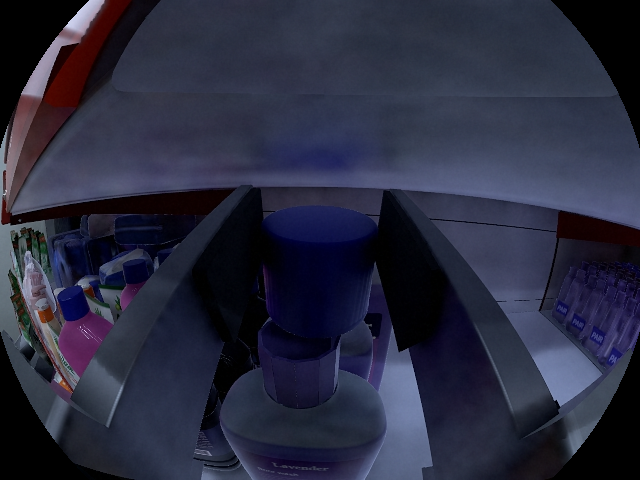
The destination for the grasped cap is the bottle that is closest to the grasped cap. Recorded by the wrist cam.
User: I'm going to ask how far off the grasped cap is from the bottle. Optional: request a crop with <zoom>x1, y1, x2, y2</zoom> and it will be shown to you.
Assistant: <zoom>200, 170, 440, 410</zoom>
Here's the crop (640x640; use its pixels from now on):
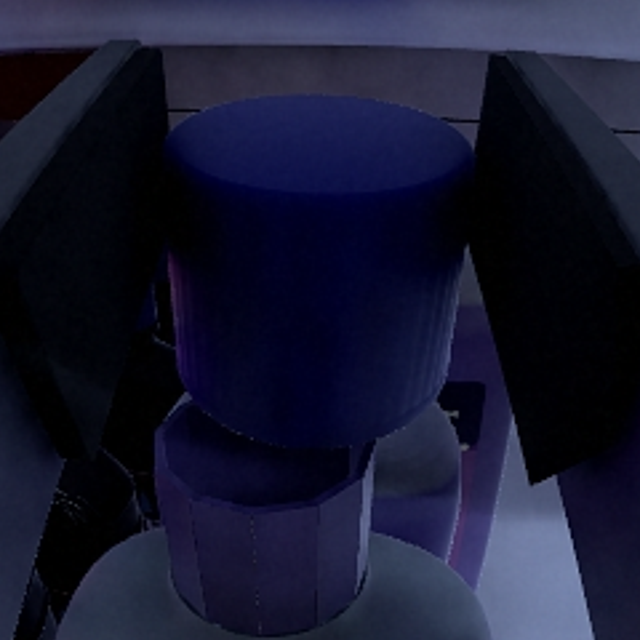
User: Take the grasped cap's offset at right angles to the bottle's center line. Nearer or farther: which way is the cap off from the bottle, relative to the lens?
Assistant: Farther
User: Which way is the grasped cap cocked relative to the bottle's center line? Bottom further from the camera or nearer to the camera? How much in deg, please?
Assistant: further, 11°
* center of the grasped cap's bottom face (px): (312, 349)
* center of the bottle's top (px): (262, 440)
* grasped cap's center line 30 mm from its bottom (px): (318, 155)
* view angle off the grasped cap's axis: 51°
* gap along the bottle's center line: 13.4 mm
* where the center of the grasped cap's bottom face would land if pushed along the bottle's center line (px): (312, 425)
